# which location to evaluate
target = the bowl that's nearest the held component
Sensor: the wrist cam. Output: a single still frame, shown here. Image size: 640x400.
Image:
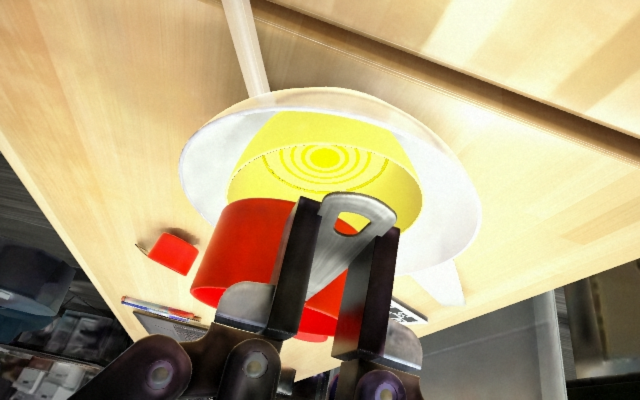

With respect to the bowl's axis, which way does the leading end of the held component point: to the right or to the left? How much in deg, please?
right, 1°
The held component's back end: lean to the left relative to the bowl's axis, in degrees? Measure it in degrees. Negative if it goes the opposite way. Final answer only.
1
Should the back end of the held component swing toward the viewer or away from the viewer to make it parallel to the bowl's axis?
toward
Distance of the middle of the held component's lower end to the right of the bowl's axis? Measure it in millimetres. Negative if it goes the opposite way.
-15
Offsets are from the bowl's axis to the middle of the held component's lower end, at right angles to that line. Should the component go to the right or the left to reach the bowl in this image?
The right
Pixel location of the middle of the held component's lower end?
(294, 231)
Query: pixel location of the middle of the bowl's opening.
(323, 216)
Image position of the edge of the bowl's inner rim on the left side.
(183, 184)
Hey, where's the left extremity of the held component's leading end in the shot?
(224, 214)
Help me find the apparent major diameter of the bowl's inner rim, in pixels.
297 px
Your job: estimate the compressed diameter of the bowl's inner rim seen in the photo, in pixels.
156 px
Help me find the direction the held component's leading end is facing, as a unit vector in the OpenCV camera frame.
[0.22, -0.87, 0.45]
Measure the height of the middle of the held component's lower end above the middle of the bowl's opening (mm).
14 mm
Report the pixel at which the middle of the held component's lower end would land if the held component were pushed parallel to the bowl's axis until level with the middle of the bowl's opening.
(299, 211)
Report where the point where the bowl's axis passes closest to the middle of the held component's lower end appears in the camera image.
(318, 237)
